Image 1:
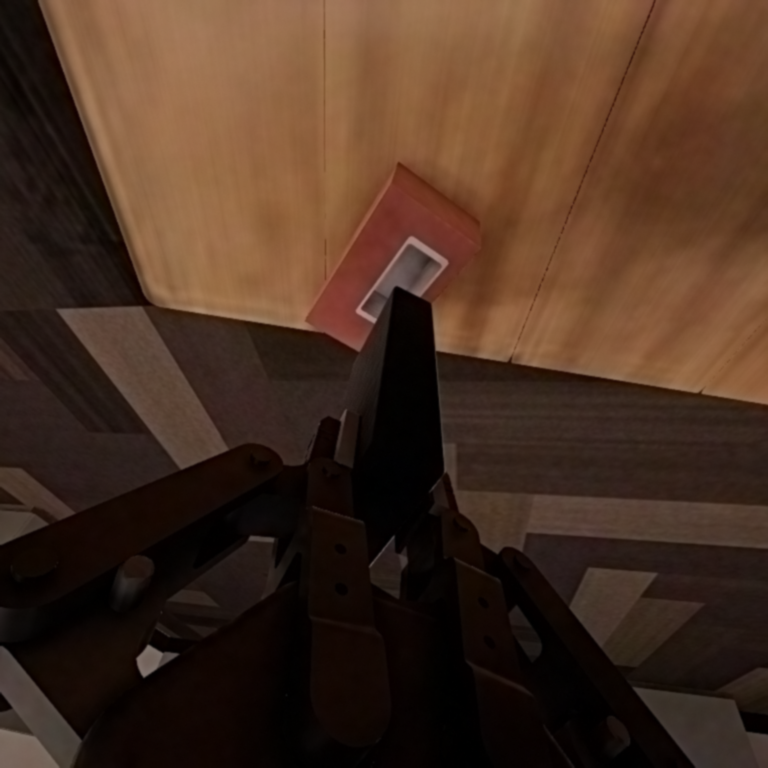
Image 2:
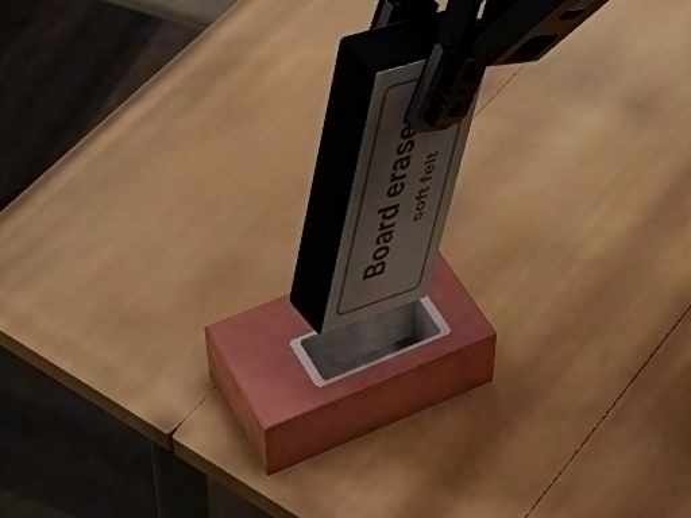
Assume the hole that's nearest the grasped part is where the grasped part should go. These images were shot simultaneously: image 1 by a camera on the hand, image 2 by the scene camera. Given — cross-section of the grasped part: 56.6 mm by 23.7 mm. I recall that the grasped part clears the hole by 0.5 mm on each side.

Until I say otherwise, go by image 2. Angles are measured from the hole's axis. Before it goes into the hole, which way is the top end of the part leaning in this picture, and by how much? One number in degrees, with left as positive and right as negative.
-10°
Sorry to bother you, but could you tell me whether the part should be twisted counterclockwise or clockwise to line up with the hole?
Clockwise
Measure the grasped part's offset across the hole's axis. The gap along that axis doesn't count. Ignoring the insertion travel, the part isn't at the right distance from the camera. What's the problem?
It's too close to the camera.
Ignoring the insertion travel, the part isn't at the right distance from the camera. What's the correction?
Move it farther from the camera.
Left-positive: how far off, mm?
5 mm
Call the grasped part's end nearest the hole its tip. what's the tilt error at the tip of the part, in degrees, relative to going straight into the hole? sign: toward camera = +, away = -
+9°
